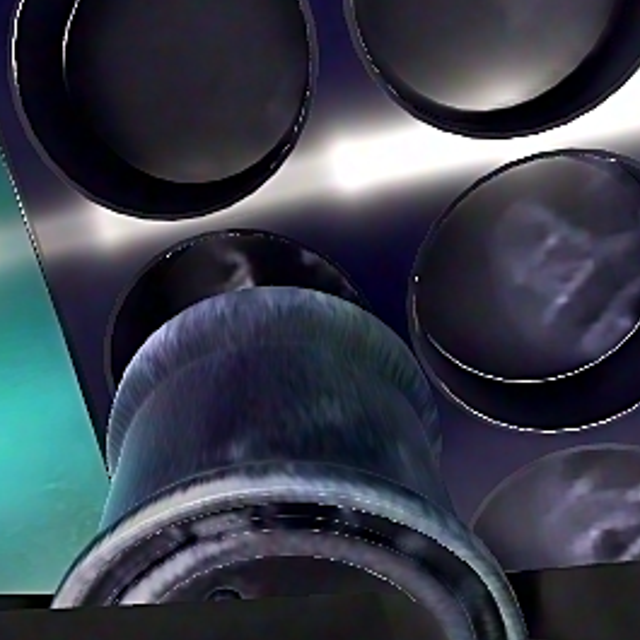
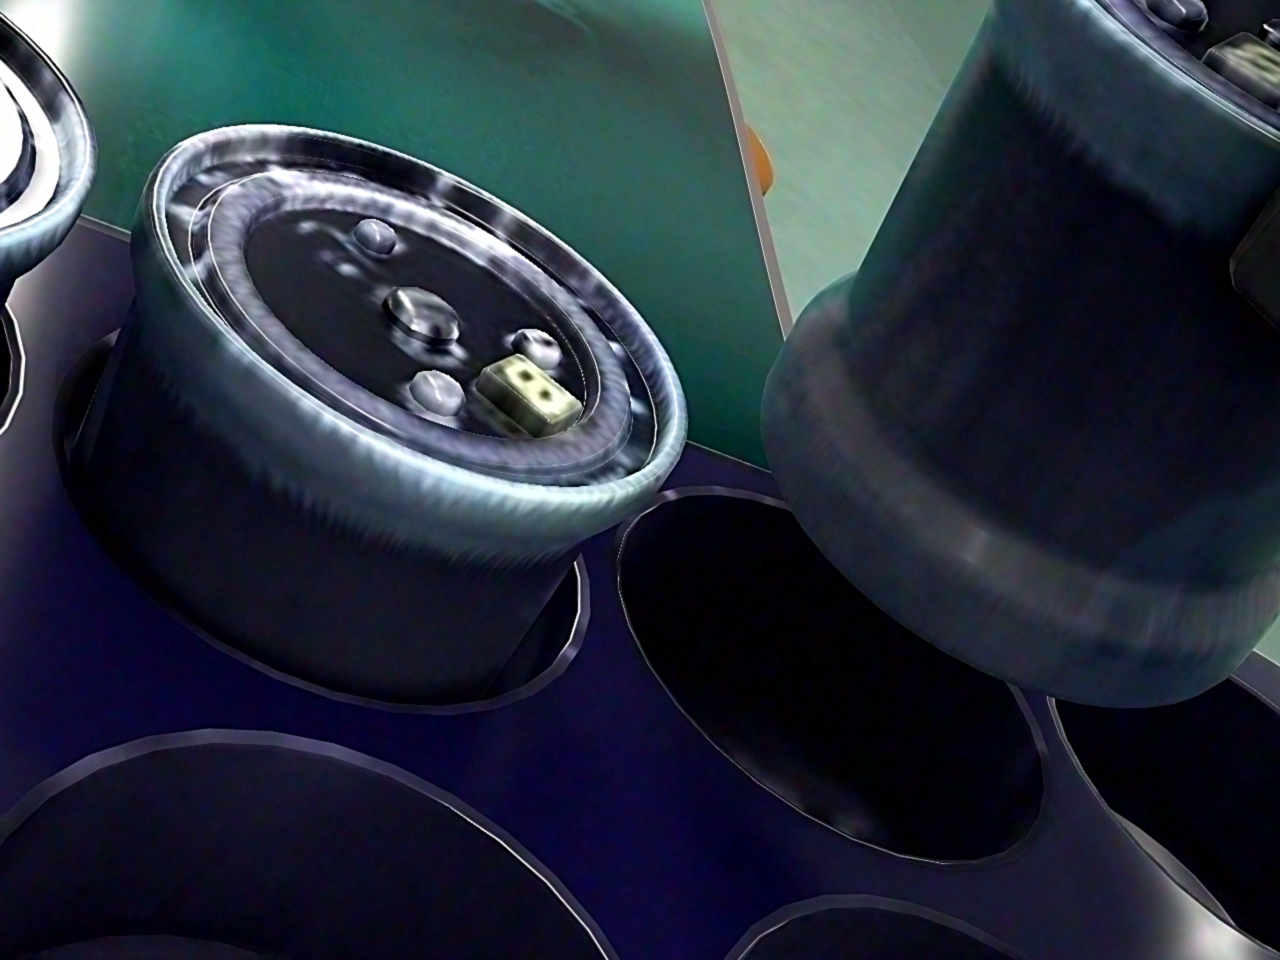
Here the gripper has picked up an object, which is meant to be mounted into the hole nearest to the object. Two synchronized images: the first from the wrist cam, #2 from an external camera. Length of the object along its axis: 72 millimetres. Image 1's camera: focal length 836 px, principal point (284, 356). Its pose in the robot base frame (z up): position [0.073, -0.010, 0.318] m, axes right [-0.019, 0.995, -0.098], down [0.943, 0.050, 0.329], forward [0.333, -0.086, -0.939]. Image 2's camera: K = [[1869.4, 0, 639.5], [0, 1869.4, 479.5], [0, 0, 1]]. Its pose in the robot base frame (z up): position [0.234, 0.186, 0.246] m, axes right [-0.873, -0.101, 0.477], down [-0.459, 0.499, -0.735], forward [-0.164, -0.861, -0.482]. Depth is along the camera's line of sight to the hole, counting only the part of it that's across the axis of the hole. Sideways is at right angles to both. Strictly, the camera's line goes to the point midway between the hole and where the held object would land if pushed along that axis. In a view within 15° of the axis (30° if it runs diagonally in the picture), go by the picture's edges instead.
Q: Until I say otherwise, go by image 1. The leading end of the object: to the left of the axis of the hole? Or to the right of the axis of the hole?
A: Right
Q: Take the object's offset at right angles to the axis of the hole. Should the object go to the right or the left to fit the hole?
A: It should go to the left.
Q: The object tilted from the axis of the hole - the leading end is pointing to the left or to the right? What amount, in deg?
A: 9.5° left
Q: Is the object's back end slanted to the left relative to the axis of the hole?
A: No
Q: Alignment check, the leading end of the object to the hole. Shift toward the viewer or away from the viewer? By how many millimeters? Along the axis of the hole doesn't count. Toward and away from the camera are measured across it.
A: 4.3 mm away
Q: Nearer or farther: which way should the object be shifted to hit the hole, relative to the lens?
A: Farther
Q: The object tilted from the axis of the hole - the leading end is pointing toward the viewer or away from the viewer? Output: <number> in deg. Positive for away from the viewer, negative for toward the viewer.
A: -4.7
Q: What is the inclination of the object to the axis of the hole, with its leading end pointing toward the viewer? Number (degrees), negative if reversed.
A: 4.7
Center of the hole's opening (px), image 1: (242, 365)
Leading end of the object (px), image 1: (273, 430)
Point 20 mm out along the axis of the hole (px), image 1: (230, 392)
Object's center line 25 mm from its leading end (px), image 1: (276, 497)
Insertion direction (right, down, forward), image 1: [0.10, -0.33, 0.94]
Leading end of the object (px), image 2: (1006, 502)
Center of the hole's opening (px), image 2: (835, 663)
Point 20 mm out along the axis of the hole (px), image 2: (909, 566)
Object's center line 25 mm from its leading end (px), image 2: (1101, 358)
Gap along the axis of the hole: 41.9 mm
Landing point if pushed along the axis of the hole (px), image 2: (836, 719)
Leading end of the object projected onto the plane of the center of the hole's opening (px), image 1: (291, 366)
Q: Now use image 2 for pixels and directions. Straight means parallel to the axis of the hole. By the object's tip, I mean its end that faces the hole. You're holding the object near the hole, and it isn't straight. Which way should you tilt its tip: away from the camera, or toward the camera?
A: toward
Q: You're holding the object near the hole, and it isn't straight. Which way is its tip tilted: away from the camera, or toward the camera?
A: away
